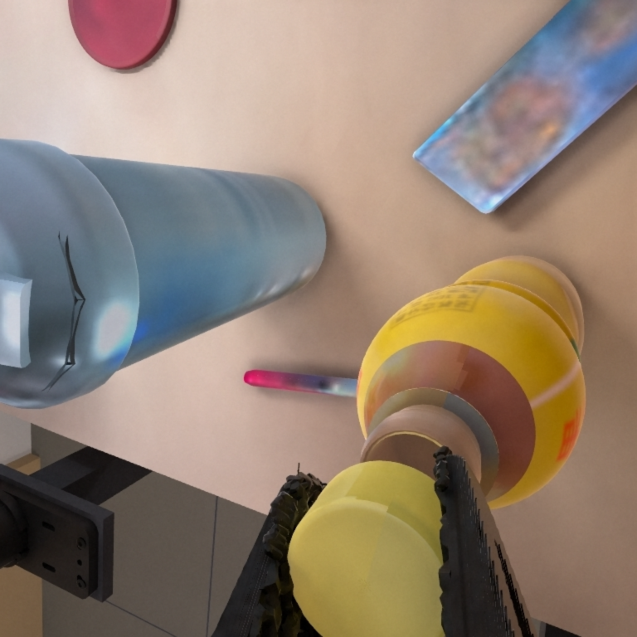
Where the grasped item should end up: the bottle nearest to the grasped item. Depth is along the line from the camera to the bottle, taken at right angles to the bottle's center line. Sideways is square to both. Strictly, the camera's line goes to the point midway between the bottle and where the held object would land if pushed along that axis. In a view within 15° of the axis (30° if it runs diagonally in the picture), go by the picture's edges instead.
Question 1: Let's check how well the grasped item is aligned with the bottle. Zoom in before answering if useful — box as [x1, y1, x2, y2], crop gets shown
[270, 337, 570, 637]
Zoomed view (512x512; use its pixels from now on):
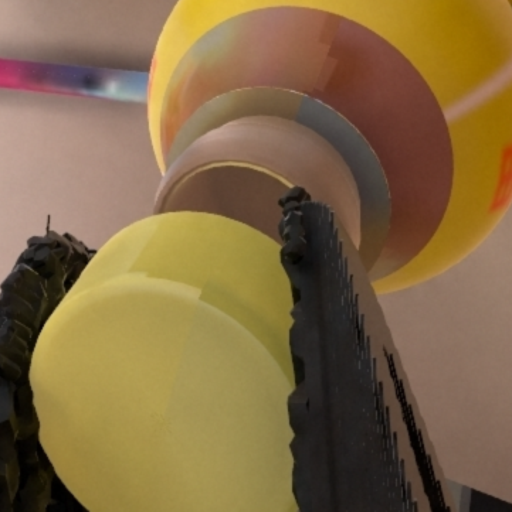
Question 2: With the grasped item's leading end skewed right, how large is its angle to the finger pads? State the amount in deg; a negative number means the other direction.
+2
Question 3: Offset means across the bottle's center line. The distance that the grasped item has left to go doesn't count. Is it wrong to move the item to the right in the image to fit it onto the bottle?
Yes
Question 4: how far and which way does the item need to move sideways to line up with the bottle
2.0 mm left
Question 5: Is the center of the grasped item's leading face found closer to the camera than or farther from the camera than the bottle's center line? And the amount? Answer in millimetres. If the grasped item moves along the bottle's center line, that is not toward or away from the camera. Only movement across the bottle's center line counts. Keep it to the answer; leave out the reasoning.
1.9 mm farther
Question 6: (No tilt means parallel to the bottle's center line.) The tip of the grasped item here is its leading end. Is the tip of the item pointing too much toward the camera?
No
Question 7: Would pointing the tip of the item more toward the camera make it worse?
No
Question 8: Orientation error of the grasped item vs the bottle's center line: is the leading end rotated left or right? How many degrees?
2° left
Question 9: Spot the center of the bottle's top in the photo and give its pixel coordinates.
(241, 245)
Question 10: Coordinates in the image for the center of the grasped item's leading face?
(204, 338)
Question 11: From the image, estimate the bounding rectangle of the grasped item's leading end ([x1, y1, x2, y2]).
[78, 210, 342, 465]
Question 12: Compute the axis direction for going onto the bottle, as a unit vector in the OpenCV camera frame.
[0.42, -0.19, 0.89]
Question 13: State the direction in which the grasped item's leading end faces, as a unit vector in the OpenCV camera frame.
[0.36, -0.14, 0.92]
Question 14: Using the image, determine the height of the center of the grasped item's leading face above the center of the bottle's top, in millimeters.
18.3
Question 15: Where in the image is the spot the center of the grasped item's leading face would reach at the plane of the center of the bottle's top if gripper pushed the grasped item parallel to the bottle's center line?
(247, 265)
